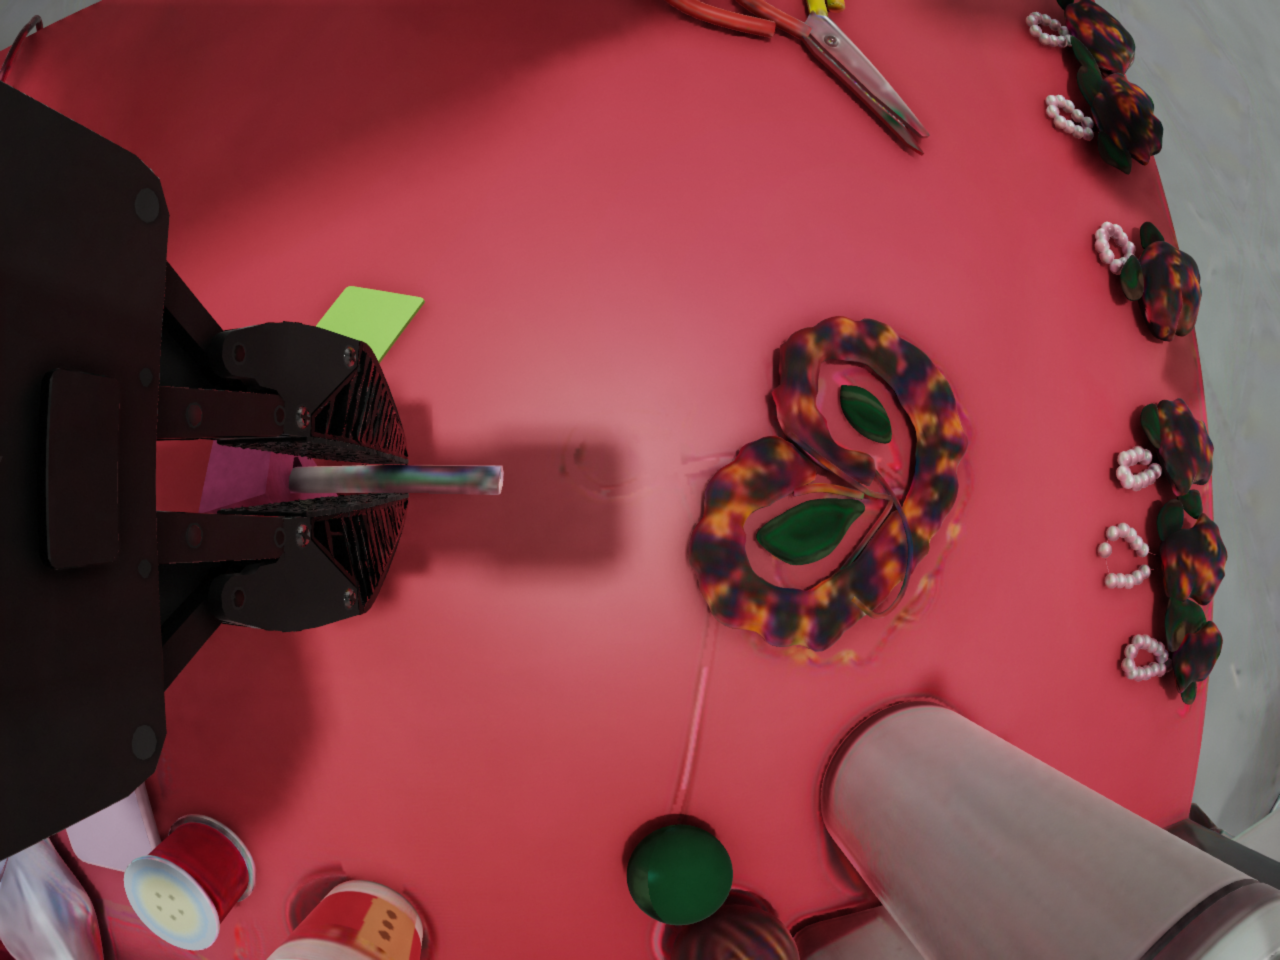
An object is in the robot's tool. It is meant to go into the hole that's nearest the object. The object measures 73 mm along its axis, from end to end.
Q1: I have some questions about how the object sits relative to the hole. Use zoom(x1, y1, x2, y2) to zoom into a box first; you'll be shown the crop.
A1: zoom(220, 400, 370, 550)
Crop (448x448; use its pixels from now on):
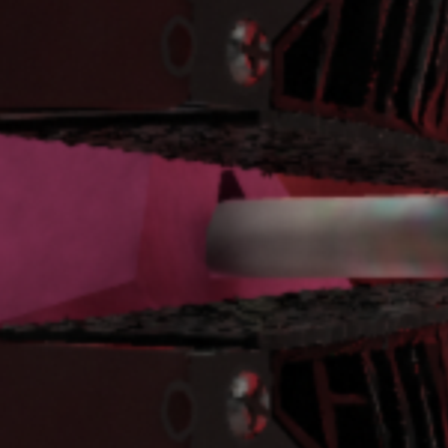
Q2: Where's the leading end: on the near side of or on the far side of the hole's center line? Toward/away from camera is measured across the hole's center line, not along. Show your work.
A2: Leading end at [219, 238], hole at [234, 218]
Gap along the axis ≈ 1.5 mm
Pushed straight in, it lands at [207, 242]
Its miss has a component of 32.7 px to the near side
Scale that way ≈ 3.4 px/mm
Offset = 32.7 / 3.4 = 9.6 mm
So: near side
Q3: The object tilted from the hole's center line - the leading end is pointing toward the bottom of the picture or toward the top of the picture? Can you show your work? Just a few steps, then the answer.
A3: Leading end at [219, 238]
20 mm back along its center line: [370, 239]
If it were straight, that would be at [378, 191]
The difference has a component of 42.8 px toward the bottom of the picture
At about 9.38 px/mm, that's 42.8 / 9.38 = 4.6 mm
Its back end leans asin(4.6 / 20) = 13° that way, so its leading end points toward the top of the picture
So: up
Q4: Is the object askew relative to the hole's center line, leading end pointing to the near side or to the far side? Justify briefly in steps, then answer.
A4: If it were straight, the object would be seen about 67° from end-on
It's seen about 56° from end-on
Its back end leans 67 - 56 = 11° to the near side, so its leading end points to the far side
So: far side
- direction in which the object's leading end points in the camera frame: [-1.00, 0.00, 0.08]
